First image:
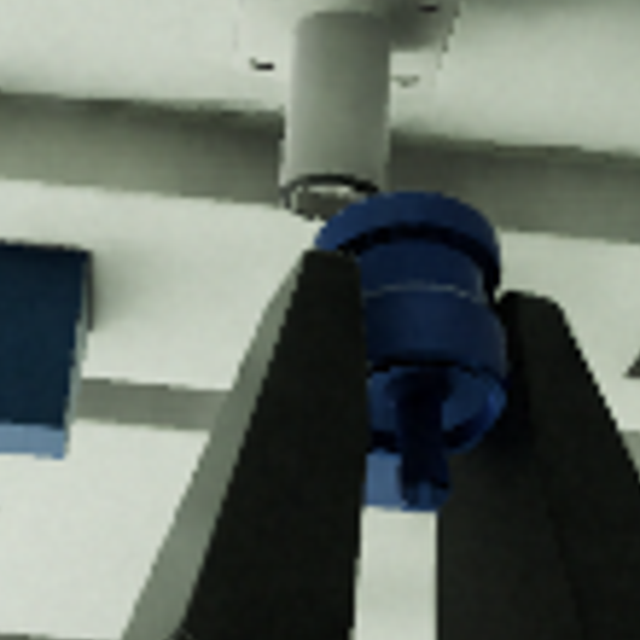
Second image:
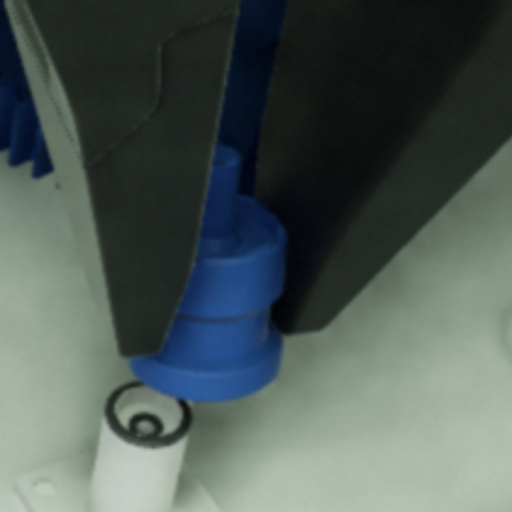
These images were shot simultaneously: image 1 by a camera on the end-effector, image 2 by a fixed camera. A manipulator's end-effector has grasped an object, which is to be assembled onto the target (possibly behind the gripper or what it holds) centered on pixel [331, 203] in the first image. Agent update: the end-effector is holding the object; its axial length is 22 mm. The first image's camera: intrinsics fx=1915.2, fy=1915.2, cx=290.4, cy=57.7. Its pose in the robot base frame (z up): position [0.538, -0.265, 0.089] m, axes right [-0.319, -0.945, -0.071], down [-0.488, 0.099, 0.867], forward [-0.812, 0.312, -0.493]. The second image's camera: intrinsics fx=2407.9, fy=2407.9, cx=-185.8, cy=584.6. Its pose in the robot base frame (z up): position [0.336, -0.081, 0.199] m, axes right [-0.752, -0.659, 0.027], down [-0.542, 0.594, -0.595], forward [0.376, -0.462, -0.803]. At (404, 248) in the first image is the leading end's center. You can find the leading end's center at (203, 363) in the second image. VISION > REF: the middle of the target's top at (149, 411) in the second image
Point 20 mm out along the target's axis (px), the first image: (315, 448)
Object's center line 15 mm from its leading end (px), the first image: (417, 408)
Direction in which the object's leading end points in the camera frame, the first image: [-0.02, -0.70, 0.71]
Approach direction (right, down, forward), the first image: [0.07, -0.87, 0.49]
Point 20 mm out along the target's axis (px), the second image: (179, 265)
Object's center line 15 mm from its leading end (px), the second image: (213, 225)
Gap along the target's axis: 3.5 mm
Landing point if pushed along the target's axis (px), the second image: (198, 387)
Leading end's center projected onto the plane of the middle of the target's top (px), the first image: (406, 207)
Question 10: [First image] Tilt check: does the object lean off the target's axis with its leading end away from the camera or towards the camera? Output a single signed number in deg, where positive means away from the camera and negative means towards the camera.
16
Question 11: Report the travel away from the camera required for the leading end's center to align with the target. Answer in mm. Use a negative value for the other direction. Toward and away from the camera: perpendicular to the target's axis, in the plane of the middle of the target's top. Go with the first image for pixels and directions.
0.1
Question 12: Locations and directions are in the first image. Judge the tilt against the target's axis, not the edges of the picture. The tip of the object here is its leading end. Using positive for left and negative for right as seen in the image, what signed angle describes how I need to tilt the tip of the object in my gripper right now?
-5°
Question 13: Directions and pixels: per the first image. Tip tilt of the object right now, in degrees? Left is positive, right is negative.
+5°
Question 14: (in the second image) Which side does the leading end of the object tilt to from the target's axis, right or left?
Right
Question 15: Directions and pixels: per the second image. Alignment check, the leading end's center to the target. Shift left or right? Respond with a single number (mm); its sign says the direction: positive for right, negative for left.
-4.1
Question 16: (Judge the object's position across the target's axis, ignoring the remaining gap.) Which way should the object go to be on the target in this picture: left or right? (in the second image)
left
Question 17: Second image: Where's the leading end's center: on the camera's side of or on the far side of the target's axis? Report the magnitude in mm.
4.3 mm to the far side
